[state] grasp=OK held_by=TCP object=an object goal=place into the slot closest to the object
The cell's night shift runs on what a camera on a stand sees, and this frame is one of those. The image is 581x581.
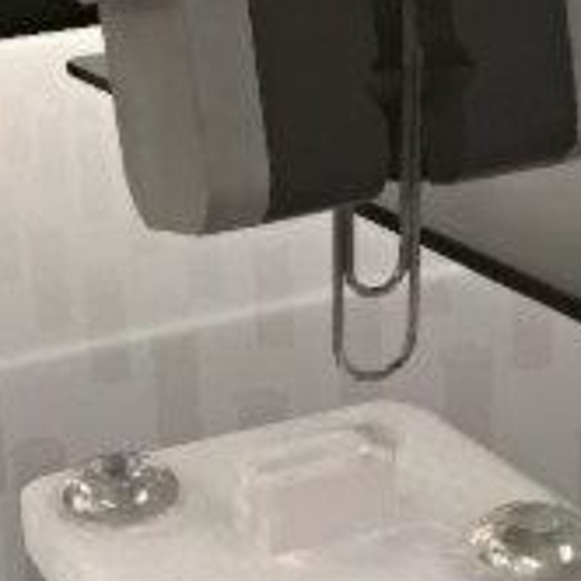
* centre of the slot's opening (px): x=312, y=455
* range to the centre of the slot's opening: 13.1 cm
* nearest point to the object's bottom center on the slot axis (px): x=310, y=409
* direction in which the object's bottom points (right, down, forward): [0.06, 0.91, 0.41]
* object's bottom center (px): x=375, y=381
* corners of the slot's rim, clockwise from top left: x=250, y=463, x=358, y=437, x=372, y=447, x=263, y=474
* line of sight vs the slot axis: 65 degrees
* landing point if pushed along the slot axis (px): x=376, y=425
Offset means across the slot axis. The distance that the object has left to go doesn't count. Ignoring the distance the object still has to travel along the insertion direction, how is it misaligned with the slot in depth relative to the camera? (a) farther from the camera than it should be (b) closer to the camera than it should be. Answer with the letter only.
a
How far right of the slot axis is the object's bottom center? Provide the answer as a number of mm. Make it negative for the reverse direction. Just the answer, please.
5.3
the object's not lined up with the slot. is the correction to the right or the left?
to the left
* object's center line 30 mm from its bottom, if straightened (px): x=363, y=18
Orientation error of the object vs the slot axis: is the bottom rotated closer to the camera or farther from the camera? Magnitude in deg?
farther, 6 degrees
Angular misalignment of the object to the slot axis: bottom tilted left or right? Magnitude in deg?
left, 2 degrees
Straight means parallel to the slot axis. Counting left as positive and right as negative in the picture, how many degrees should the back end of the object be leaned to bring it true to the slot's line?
2°
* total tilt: 6 degrees
